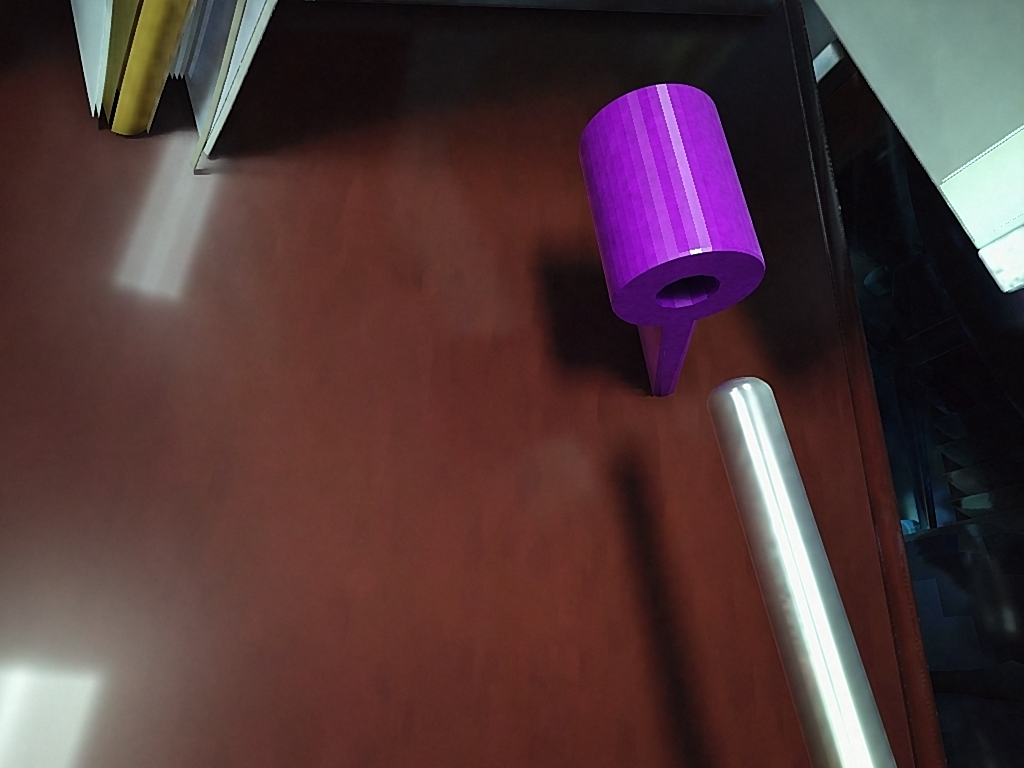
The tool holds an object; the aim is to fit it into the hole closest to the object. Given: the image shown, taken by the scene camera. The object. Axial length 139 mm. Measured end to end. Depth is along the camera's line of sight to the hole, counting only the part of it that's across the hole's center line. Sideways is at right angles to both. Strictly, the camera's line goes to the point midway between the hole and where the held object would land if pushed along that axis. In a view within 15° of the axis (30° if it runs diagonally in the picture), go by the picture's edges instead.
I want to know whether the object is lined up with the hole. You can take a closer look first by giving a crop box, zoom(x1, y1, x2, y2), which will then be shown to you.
zoom(400, 160, 880, 640)
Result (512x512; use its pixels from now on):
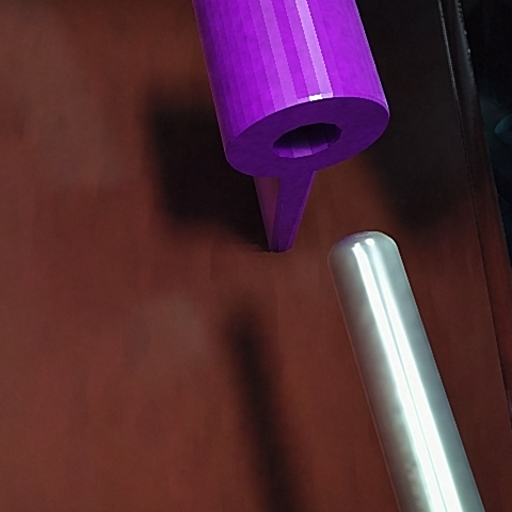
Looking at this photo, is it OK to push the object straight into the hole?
No. Shift the object 3.4 mm left and 2.2 mm away from the camera. Then guide it straight in.
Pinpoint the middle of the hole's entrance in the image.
(306, 140)
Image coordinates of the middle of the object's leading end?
(356, 238)
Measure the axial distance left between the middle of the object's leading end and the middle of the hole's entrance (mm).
18.6
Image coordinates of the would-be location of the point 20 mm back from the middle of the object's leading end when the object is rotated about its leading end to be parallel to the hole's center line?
(393, 372)
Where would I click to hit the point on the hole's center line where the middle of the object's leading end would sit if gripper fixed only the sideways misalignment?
(334, 248)
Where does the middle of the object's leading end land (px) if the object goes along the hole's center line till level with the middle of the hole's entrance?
(326, 129)
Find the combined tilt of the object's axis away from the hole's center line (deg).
1.9
